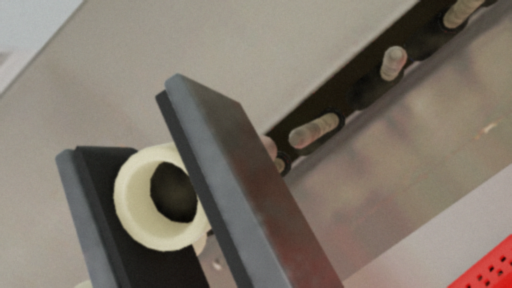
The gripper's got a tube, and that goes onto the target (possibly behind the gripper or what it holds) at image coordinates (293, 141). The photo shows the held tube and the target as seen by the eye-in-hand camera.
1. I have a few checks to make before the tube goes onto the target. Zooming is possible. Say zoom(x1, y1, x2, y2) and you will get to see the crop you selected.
zoom(220, 100, 320, 200)
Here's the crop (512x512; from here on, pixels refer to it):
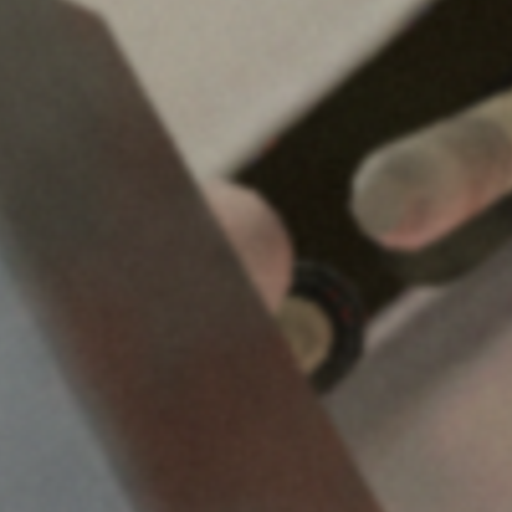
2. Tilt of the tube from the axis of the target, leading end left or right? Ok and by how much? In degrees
Unclear from this view: probably between 27° left and 11° right. A closer look or another angle would help.
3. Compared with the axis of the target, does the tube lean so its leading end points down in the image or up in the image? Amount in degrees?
Hard to tell from this view: somewhere between 27° up and 11° down. A closer look or another angle would help.
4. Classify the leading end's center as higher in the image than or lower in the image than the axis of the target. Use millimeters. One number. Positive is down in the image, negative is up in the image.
2.7
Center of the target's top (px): (378, 210)
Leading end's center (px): (213, 260)
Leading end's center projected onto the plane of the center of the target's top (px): (253, 241)
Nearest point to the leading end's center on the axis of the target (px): (346, 228)
